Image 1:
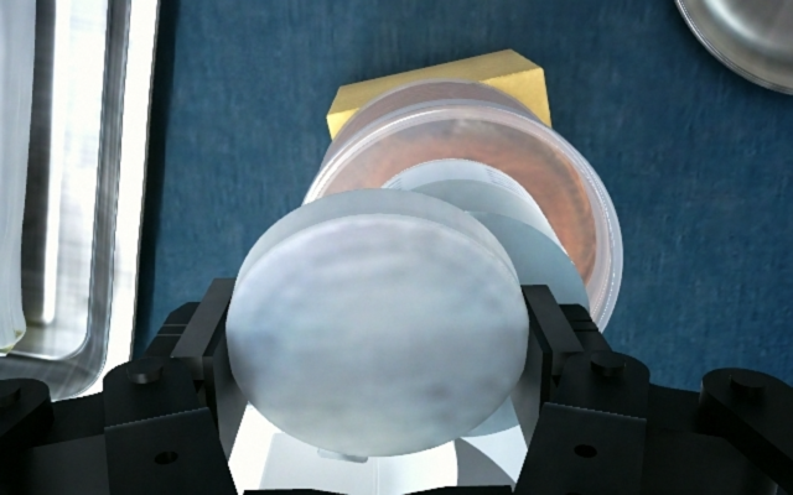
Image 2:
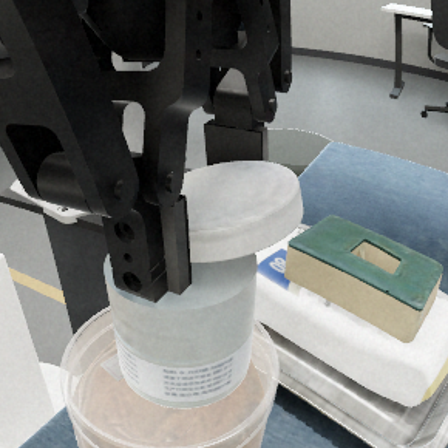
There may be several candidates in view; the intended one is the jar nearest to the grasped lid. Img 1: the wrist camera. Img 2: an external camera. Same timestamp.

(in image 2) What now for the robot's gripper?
Tilt the grasped lid's rear end 11 deg right and 5 deg closer to the camera, pivoting on its leading end. Move the grasped lid 14 mm left and 11 mm closer to the camera. Then slide it straight on.
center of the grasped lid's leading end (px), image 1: (378, 314)
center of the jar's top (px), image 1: (465, 330)
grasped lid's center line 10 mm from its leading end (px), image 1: (378, 349)
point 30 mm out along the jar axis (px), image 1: (483, 413)
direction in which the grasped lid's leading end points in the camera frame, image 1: [-0.03, -0.52, 0.85]
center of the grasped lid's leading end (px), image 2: (223, 220)
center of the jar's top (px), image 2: (180, 259)
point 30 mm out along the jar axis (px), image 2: (172, 168)
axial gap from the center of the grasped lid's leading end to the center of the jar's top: 7 mm
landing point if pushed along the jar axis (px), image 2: (223, 239)
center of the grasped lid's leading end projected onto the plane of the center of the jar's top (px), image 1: (378, 299)
